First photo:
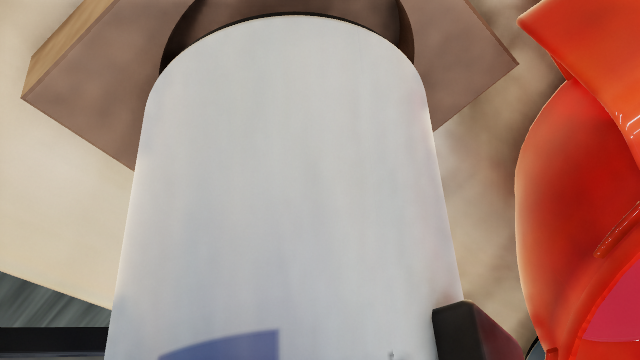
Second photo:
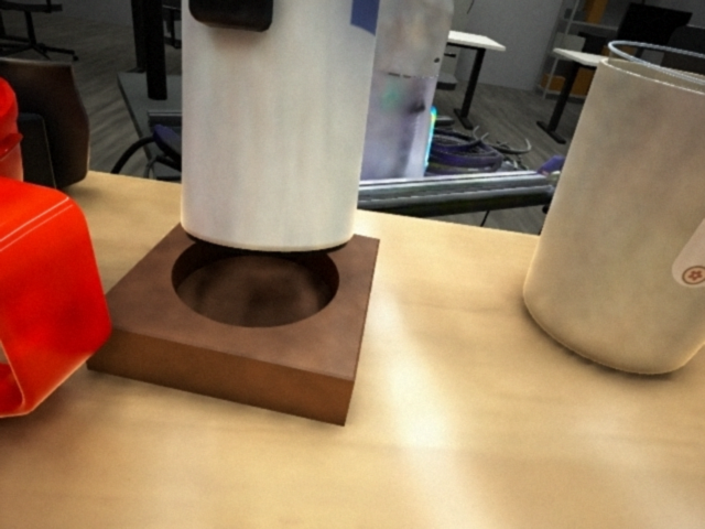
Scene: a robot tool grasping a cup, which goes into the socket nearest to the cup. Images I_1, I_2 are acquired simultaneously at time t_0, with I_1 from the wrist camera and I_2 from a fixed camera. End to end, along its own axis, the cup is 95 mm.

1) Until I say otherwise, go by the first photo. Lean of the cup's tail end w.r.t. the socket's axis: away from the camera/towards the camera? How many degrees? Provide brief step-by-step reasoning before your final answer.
Leading end at [285, 114]
50 mm back along its center line: [289, 295]
If it were straight, that would be at [325, 255]
The difference has a component of 35.6 px away from the camera
At about 3.45 px/mm, that's 35.6 / 3.45 = 10.3 mm
Its tail end leans asin(10.3 / 50) = 12° that way, so its leading end points towards the camera
=> Away, 12°

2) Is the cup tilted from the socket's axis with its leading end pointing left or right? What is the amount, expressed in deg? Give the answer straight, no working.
Right, 11°

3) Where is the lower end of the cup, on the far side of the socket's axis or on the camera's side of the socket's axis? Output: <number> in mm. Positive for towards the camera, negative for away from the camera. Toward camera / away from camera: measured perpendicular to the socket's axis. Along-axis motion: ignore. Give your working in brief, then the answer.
The first photo: leading end at [285, 114], socket at [289, 80]
The second photo: leading end at [269, 233], socket at [259, 271]
Let g be the gap along the axis, d the offset away from the first photo's camera, and s the offset to the right in the first photo
s ≈ -3.4 mm
In the first photo it looks 7.9 mm out along the axis: 0.52 g + 0.85 d + 0.01 s = 7.9
In the second photo it looks 15.0 mm out along the axis: 0.83 g + 0.39 d - 0.4 s = 15.0
Solving: g = 16.9 mm, d = -1.0 mm
=> 1.0

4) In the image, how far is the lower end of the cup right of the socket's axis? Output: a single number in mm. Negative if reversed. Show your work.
Leading end at [285, 114], socket at [289, 80]
Gap along the axis ≈ 17.0 mm
Pushed straight in, it lands at [276, 80]
Its miss has a component of 12.8 px left
Scale that way ≈ 3.75 px/mm
Offset = 12.8 / 3.75 = 3.4 mm
=> -3.4
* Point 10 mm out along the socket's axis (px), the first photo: [295, 99]
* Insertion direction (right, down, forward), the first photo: [-0.19, -0.61, 0.77]
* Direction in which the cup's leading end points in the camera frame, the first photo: [-0.05, -0.79, 0.61]
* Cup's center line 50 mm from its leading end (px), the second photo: [277, 100]
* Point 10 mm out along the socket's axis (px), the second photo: [260, 250]
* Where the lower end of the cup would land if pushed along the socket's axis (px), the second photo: [267, 269]
